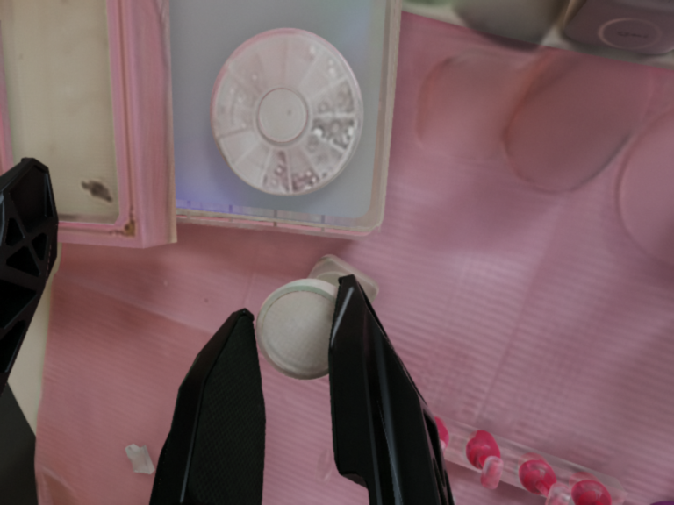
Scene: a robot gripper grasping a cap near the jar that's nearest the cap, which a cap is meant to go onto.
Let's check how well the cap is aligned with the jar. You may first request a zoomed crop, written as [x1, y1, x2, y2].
[250, 220, 440, 410]
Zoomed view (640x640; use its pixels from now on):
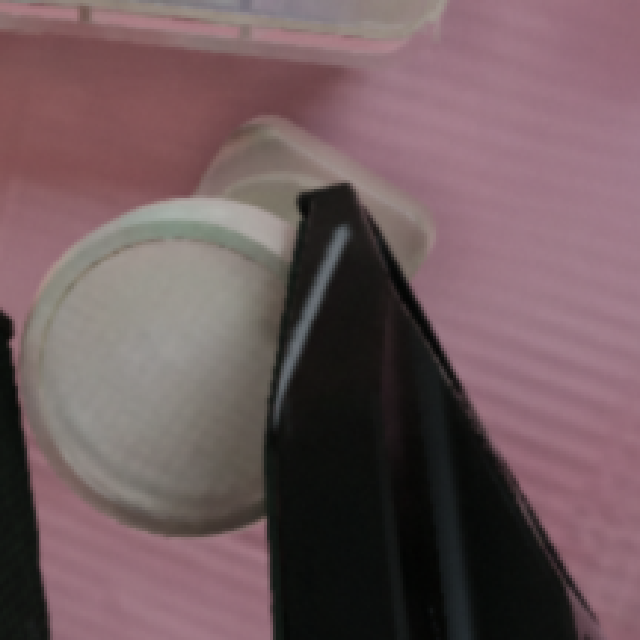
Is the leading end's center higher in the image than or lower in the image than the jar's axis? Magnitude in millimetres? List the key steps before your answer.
Leading end at (199, 357), jar at (272, 274)
Gap along the axis ≈ 45.7 mm
Pushed straight on, it lands at (309, 236)
Its miss has a component of 40.0 px up in the image
Scale that way ≈ 7.62 px/mm
Offset = 40.0 / 7.62 = 5.2 mm
Answer: Higher, 5.2 mm
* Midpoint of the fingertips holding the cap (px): (162, 261)
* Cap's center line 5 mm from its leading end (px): (183, 375)
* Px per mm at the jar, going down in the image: 7.6
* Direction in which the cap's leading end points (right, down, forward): [0.21, -0.13, 0.97]
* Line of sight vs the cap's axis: 25°
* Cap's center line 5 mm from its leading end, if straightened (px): (182, 376)
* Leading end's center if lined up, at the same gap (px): (151, 406)
